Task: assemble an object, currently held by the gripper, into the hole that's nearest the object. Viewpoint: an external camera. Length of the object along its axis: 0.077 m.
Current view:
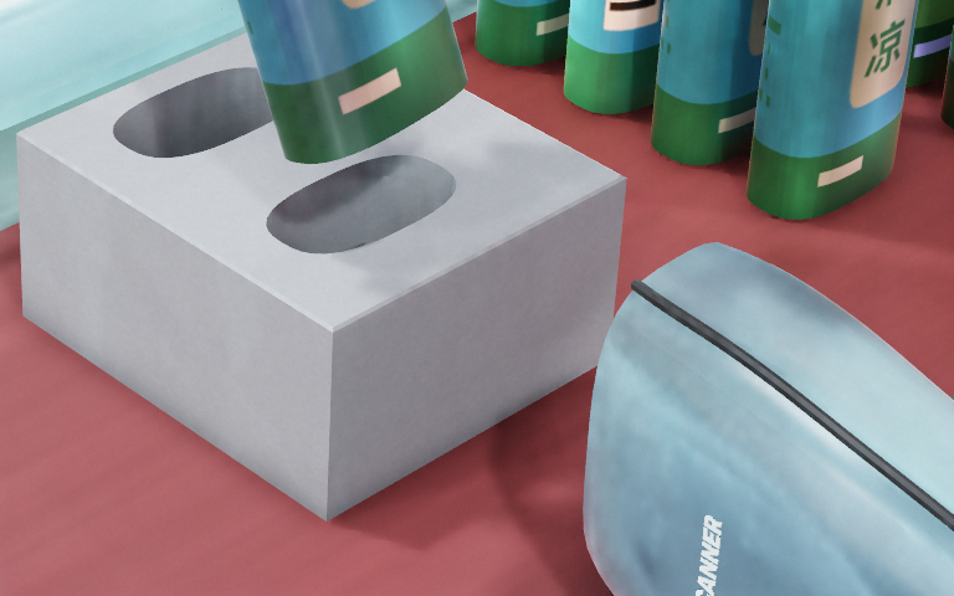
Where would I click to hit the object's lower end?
[376, 116]
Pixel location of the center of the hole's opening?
[362, 203]
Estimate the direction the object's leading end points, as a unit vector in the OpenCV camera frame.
[0.25, 0.88, 0.40]
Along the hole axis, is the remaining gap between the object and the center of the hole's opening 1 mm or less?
no
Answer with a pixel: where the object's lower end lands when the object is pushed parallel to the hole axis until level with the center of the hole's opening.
[373, 209]
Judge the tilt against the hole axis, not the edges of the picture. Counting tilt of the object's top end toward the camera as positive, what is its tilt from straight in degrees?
-10°
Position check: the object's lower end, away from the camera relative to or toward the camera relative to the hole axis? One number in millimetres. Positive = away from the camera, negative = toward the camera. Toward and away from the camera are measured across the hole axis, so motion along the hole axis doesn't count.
-1.9
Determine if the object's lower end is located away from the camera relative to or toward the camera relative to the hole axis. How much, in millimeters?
toward, 1.9 mm
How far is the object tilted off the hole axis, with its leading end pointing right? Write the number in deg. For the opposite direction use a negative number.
17
